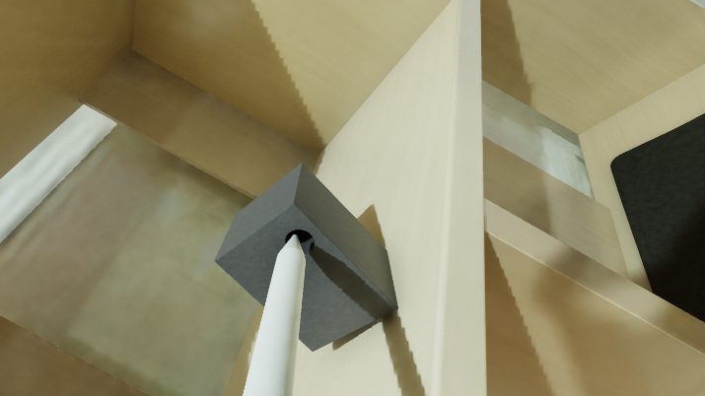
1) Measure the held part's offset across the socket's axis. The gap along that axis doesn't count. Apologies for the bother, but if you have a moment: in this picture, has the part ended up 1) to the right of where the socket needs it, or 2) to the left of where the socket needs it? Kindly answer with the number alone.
2
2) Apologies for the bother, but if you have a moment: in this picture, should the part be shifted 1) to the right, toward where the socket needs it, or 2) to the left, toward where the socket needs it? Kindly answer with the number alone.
1
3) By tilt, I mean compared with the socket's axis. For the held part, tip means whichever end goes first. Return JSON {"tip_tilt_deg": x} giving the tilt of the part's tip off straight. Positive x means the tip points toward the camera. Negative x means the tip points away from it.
{"tip_tilt_deg": -10.2}
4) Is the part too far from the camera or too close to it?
Too close to the camera, by 3 mm.
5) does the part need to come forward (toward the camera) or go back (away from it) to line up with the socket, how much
back, 3 mm
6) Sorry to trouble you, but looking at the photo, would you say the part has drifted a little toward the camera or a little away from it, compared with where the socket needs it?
toward
